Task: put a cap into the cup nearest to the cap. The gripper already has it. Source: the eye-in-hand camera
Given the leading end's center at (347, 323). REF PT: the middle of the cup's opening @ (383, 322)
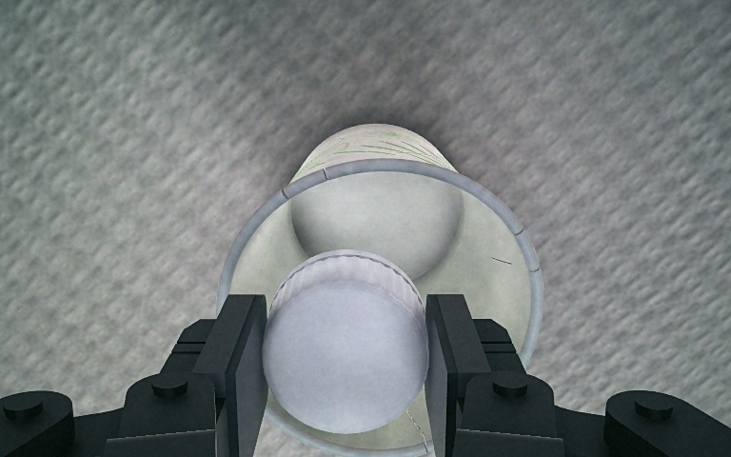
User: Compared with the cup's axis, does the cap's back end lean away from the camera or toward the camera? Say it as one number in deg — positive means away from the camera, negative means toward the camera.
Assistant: -5

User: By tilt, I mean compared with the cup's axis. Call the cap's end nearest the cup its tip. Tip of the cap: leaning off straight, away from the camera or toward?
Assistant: Away

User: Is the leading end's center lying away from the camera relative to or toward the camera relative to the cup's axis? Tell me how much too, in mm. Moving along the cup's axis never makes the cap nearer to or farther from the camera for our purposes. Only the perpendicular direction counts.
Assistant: toward, 6 mm
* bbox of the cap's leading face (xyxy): [269, 249, 425, 394]
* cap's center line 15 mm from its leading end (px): (345, 354)
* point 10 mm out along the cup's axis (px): (384, 343)
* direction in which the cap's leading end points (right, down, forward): [0.00, -0.27, 0.96]
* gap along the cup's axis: 12 mm
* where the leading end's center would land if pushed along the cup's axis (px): (348, 299)
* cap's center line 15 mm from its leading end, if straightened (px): (345, 360)
